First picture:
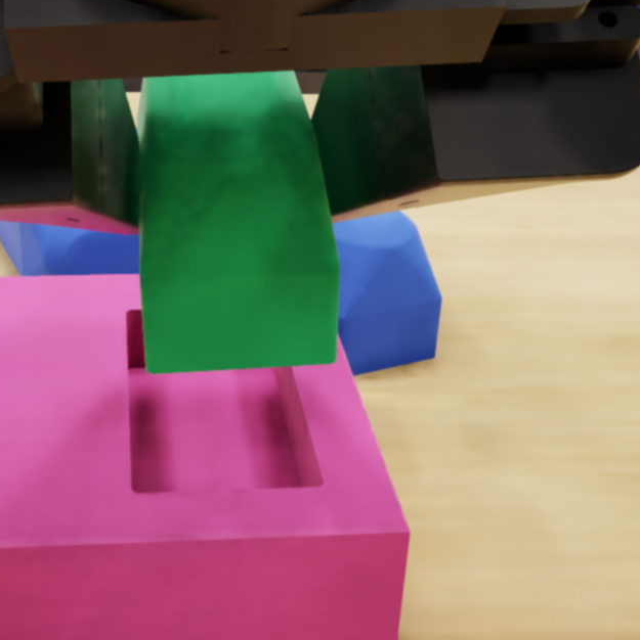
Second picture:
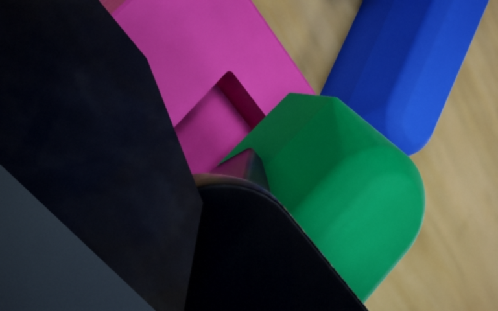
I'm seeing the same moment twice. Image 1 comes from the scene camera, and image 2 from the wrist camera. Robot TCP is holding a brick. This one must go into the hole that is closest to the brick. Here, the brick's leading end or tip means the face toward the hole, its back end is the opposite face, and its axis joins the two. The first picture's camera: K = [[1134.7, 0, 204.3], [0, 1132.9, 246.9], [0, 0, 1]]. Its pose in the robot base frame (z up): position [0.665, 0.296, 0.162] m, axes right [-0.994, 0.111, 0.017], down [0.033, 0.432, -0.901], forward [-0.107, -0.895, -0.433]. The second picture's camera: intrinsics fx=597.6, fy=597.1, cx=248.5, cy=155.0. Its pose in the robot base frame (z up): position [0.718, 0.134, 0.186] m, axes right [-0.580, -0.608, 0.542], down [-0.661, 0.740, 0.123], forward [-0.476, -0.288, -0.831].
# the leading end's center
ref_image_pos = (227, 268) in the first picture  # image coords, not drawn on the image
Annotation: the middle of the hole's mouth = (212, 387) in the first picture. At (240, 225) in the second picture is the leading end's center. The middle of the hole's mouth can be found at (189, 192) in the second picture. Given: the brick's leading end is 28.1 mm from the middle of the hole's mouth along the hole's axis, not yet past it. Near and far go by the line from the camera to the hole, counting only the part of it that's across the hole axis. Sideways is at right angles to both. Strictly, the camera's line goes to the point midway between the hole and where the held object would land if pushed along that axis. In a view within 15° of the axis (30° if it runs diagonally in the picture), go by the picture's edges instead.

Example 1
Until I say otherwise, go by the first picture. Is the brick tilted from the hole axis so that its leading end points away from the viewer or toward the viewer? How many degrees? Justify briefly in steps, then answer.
Leading end at (227, 268)
30 mm back along its center line: (224, 123)
If it were straight, that would be at (231, 118)
The difference has a component of 4.8 px toward the viewer
At about 1.87 px/mm, that's 4.8 / 1.87 = 2.6 mm
Its back end leans asin(2.6 / 30) = 5° that way, so its leading end points away from the viewer
Answer: 5° away
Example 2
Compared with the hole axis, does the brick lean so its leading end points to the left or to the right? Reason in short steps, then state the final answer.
Leading end at (227, 268)
30 mm back along its center line: (224, 123)
If it were straight, that would be at (231, 118)
The difference has a component of 7.1 px to the left
At about 5.66 px/mm, that's 7.1 / 5.66 = 1.3 mm
Its back end leans asin(1.3 / 30) = 2° that way, so its leading end points to the right
Answer: right
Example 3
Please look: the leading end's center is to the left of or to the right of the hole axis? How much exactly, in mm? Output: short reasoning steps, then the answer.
Leading end at (227, 268), hole at (212, 387)
Gap along the axis ≈ 28.1 mm
Pushed straight in, it lands at (223, 394)
Its miss has a component of 11.2 px to the right
Scale that way ≈ 4.98 px/mm
Offset = 11.2 / 4.98 = 2.2 mm
Answer: 2.2 mm right
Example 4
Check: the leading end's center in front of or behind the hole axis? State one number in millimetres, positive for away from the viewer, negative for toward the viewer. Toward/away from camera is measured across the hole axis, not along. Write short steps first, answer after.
The first picture: leading end at (227, 268), hole at (212, 387)
The second picture: leading end at (240, 225), hole at (189, 192)
Let g be the gap along the axis, d the offset away from the first picture's camera, and s the offset to the right in the first picture
s ≈ 2.2 mm
In the first picture it looks 22.4 mm out along the axis: 0.84 g + 0.54 d = 22.4
In the second picture it looks 3.2 mm across the axis (down is positive): -0.87 d + 0.49 s = 3.2
Solving: g = 28.2 mm, d = -2.4 mm
Answer: -2.4
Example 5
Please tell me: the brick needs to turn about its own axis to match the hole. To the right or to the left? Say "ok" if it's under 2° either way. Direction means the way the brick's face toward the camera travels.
ok
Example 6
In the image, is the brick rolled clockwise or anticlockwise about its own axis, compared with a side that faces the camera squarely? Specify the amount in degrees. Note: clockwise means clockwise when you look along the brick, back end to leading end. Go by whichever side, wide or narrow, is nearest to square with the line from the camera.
4° anticlockwise
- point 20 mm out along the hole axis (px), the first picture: (214, 300)
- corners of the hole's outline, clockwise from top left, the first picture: (125, 309), (274, 306), (324, 486), (131, 493)
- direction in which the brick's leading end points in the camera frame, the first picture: [0.03, 0.86, 0.51]
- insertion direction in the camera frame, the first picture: [-0.02, 0.90, 0.43]
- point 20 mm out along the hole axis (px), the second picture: (225, 205)
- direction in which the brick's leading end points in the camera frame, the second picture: [-0.46, -0.15, 0.88]
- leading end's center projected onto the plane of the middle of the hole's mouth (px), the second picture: (187, 203)
